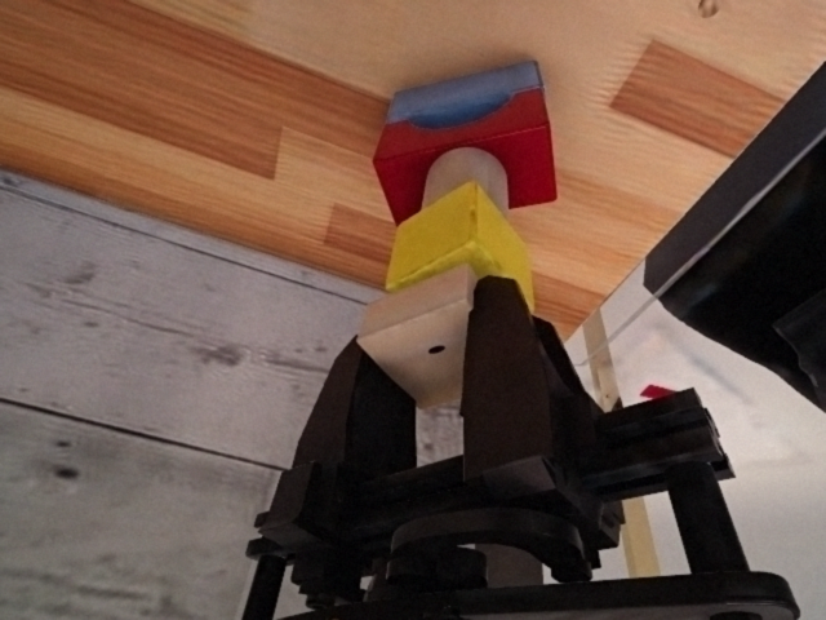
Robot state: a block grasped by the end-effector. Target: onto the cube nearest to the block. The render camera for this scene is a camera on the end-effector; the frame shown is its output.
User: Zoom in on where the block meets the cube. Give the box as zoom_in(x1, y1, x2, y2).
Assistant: zoom_in(350, 190, 630, 470)
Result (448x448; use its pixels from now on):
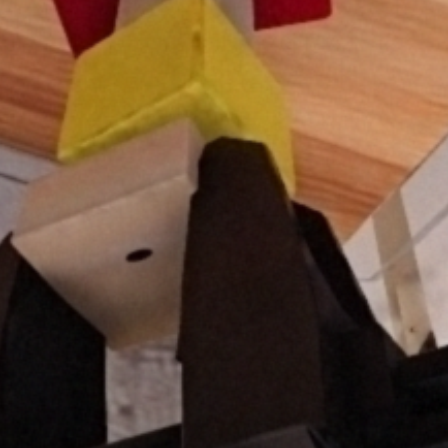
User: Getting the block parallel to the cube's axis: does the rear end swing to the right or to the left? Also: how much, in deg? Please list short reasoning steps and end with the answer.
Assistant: Leading end at (151, 211)
10 mm back along its center line: (145, 256)
If it were straight, that would be at (148, 258)
The difference has a component of 2.2 px to the left
At about 6.52 px/mm, that's 2.2 / 6.52 = 0.3 mm
Its rear end leans asin(0.3 / 10) = 2° that way, so its leading end points to the right
Final answer: 2 deg right
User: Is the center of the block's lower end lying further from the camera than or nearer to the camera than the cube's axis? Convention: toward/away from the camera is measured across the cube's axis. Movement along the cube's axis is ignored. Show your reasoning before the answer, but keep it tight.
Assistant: Leading end at (151, 211), cube at (175, 180)
Gap along the axis ≈ 4.4 mm
Pushed straight on, it lands at (152, 192)
Its miss has a component of 13.6 px further from the camera
Scale that way ≈ 4.32 px/mm
Offset = 13.6 / 4.32 = 3.1 mm
Final answer: further
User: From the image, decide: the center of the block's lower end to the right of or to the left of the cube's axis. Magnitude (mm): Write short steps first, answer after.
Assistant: Leading end at (151, 211), cube at (175, 180)
Gap along the axis ≈ 4.4 mm
Pushed straight on, it lands at (152, 192)
Its miss has a component of 21.5 px to the left
Scale that way ≈ 6.08 px/mm
Offset = 21.5 / 6.08 = 3.5 mm
Final answer: 3.5 mm left
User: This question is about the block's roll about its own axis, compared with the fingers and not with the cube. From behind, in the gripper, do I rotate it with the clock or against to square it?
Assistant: against
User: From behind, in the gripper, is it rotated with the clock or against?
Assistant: with
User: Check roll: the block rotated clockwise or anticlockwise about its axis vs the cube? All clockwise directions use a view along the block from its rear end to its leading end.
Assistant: clockwise
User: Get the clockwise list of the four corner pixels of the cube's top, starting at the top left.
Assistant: (53, 159), (196, 81), (296, 201), (158, 259)
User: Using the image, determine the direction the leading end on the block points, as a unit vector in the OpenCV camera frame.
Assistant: [0.13, -0.67, 0.73]
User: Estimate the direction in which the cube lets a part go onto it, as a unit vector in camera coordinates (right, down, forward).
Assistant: [0.10, -0.71, 0.70]
